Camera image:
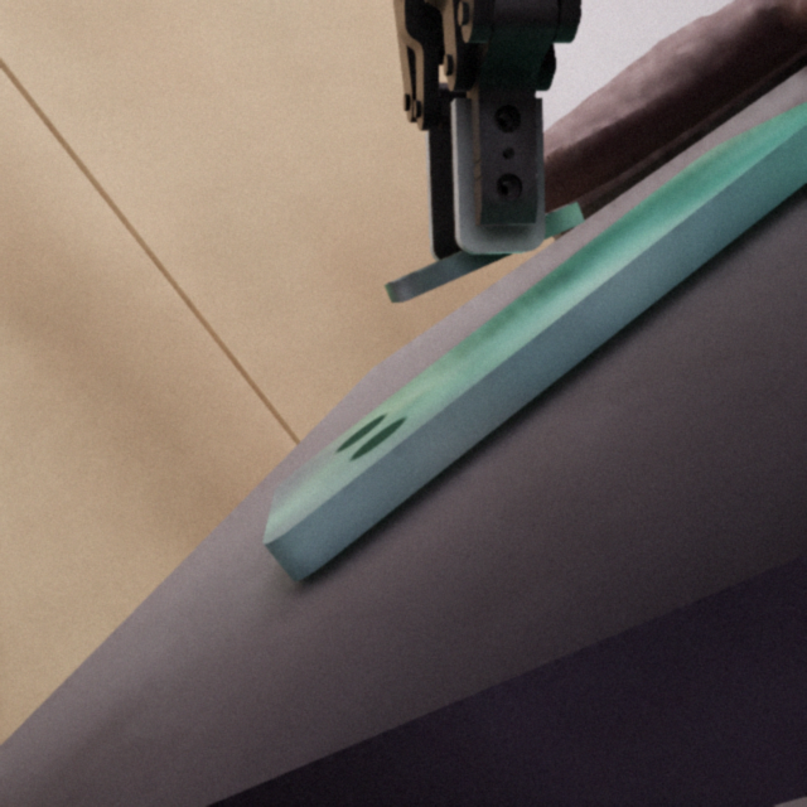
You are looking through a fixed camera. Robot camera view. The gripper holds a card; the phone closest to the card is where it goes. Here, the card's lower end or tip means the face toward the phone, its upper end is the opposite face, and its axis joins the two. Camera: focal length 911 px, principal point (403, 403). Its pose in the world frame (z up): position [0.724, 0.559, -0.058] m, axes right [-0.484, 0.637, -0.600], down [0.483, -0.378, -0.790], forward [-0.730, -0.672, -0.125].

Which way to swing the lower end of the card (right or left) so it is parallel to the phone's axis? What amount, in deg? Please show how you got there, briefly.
Lower end at (493, 259)
10 mm back along its center line: (479, 225)
If it were straight, that would be at (472, 229)
The difference has a component of 8.8 px right
At about 3.75 px/mm, that's 8.8 / 3.75 = 2.3 mm
Its upper end leans asin(2.3 / 10) = 13° that way, so its lower end points left
Answer: 13° right
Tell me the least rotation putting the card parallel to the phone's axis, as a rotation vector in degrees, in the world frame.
[11, 8, 0]
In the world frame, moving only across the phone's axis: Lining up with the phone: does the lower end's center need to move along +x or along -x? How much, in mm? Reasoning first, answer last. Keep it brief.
Move right ≈ 0.4 mm, along [-0.54, 0.84, 0.00]
Move to the far side ≈ -9.7 mm, along [-0.84, -0.54, 0.00]
x: 0.4 × -0.54 + -9.7 × -0.84 = 7.9 mm
Answer: 7.9 mm +x
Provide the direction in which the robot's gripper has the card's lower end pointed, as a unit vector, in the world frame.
[0.14, -0.19, -0.97]
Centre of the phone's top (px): (531, 308)
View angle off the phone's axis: 83°
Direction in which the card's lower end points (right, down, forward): [0.40, 0.91, 0.15]
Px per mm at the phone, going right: 3.8
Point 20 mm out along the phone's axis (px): (486, 247)
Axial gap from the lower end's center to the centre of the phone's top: 15.7 mm
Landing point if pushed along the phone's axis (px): (527, 305)
